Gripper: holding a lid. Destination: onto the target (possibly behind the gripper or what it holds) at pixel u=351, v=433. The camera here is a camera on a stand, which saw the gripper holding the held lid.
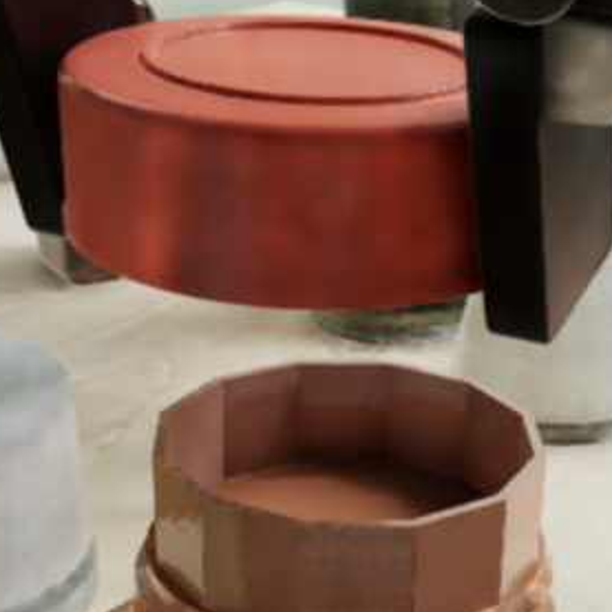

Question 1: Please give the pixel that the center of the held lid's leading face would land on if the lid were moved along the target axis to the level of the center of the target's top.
[312, 441]
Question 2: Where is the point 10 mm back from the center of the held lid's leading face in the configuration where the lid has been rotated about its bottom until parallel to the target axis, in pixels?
[313, 139]
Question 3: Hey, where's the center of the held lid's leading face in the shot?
[313, 224]
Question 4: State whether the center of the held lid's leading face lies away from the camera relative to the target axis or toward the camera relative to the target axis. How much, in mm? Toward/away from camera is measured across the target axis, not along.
toward, 2.5 mm
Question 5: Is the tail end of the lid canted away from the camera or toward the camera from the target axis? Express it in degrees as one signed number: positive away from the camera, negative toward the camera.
-1
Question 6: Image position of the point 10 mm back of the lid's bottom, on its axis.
[314, 139]
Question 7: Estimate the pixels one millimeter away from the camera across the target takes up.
3.4
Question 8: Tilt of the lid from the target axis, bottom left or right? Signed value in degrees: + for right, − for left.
0
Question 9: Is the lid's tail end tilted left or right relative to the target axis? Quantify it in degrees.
0 degrees
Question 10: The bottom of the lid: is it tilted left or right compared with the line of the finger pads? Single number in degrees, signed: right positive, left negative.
-1
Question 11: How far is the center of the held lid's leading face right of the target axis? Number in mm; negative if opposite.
-4.9
